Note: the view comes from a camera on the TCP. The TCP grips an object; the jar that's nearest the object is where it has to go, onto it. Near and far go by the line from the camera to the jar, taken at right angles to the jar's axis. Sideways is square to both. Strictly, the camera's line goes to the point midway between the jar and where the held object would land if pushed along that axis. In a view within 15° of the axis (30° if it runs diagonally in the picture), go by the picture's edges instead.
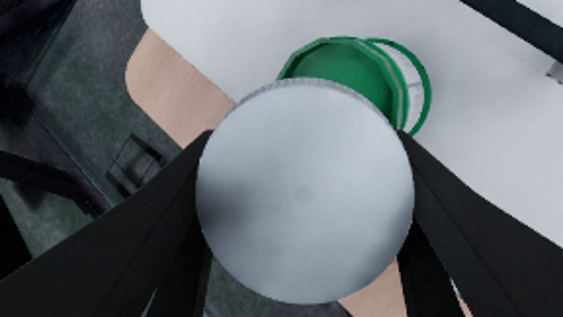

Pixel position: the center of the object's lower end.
(304, 178)

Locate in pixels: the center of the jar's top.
(332, 103)

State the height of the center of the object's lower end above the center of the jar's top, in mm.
30 mm

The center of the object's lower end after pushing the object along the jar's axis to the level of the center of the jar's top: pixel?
(346, 153)

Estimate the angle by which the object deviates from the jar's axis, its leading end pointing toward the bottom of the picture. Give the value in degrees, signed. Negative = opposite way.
-13.5

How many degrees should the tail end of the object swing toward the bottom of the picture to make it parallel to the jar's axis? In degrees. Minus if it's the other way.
-13.5

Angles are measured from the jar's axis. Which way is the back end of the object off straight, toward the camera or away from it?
Toward the camera, by 16.8°.
